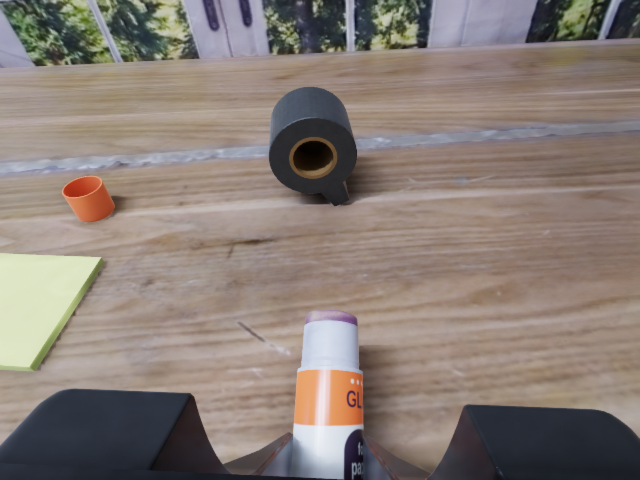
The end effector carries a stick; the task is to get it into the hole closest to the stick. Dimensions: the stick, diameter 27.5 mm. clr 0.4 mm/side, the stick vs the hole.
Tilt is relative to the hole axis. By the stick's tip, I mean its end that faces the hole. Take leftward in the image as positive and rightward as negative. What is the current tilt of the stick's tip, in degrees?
-8°
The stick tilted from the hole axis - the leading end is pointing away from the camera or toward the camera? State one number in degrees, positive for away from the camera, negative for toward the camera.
-17
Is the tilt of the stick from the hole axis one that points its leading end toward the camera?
Yes
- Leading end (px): (331, 315)
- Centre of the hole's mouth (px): (313, 158)
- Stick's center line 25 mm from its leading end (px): (329, 373)
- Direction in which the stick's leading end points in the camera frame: [0.04, -0.88, 0.47]
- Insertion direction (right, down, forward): [-0.07, -0.70, 0.71]
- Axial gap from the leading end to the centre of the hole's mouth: 129.4 mm
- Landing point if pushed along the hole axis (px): (313, 159)
